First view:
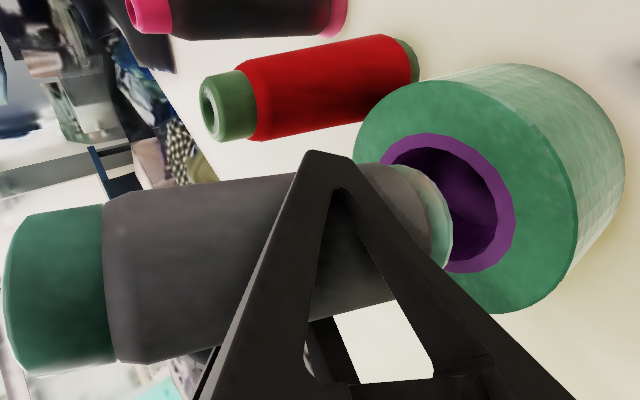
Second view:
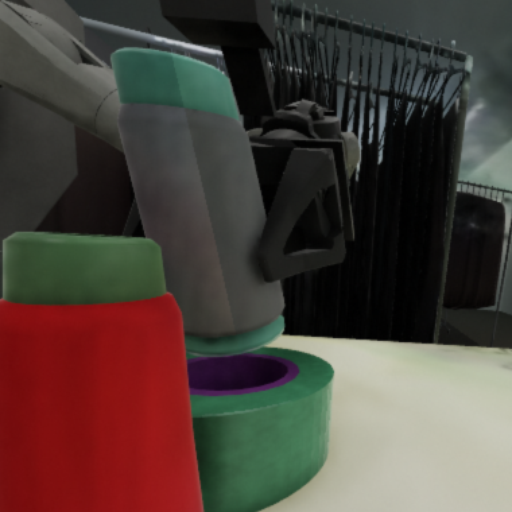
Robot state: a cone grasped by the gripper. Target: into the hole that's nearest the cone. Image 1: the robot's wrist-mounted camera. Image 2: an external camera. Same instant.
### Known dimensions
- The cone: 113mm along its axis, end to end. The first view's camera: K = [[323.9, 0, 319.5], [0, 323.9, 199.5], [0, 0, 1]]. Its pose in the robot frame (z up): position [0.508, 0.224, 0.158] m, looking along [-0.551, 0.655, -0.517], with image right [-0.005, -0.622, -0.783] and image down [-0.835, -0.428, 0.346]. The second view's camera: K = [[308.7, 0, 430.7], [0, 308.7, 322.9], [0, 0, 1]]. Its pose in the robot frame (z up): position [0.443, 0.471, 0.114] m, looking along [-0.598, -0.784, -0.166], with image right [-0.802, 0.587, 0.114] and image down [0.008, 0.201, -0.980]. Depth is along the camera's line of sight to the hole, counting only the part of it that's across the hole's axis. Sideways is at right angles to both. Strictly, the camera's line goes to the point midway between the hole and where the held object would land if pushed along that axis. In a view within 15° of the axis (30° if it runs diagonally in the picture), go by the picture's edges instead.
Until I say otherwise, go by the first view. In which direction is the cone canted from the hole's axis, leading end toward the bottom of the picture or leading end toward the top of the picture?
Down

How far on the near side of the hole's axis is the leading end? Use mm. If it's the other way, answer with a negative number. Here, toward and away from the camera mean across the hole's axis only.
-0.1
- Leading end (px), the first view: (400, 224)
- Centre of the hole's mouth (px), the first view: (432, 205)
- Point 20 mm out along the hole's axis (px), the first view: (401, 223)
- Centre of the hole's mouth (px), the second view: (234, 370)
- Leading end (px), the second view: (234, 332)
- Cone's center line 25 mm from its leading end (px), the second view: (223, 287)
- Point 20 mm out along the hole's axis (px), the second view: (234, 334)
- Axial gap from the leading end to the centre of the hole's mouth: 20.9 mm
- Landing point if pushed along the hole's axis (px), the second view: (234, 370)
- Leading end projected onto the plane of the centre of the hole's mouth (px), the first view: (432, 206)
